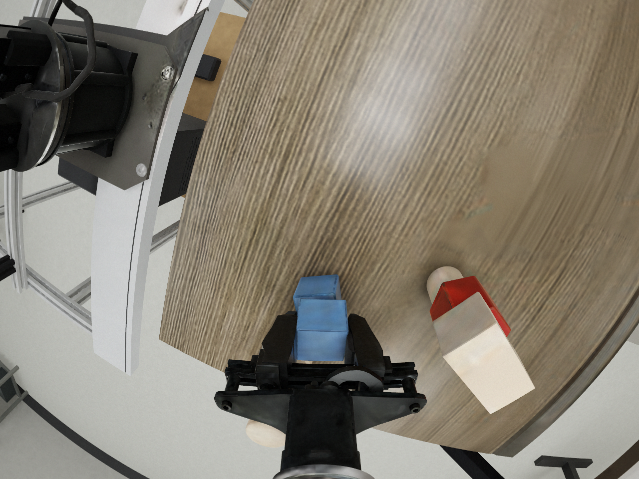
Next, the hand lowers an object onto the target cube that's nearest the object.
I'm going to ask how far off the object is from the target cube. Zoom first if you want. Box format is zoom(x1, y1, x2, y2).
zoom(290, 250, 410, 370)
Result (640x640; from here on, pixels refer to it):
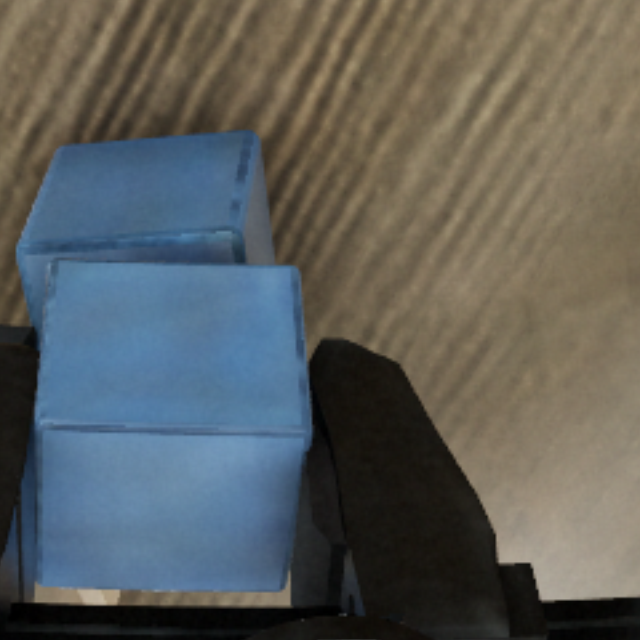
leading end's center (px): [168, 347]
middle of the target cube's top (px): [143, 342]
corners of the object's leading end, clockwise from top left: [48, 252], [300, 262], [277, 432], [46, 423]
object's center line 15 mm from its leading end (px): [167, 438]
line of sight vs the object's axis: 45 degrees
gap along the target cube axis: 7.1 mm
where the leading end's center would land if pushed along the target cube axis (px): [175, 316]
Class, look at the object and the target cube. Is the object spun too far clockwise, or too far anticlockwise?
clockwise
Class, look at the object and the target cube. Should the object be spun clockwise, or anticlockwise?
anticlockwise
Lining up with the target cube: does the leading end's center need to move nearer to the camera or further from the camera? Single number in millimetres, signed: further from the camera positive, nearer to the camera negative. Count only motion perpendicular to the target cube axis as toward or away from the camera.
4.9
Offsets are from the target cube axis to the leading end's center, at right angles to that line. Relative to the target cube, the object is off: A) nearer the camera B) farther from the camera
A
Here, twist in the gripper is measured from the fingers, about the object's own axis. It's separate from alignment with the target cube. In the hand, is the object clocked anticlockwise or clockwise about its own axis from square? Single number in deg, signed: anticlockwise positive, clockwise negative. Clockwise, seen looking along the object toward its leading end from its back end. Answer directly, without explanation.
-2
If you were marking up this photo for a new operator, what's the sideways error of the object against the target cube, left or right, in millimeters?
Right, 3.2 mm
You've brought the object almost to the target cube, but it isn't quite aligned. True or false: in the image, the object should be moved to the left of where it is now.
True
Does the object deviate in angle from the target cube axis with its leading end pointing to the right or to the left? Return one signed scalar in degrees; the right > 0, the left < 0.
-9
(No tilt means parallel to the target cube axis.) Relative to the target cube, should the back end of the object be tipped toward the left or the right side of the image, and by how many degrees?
Toward the left side, 9 degrees
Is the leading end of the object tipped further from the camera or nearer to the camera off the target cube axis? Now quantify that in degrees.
10 degrees nearer
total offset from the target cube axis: 5.9 mm
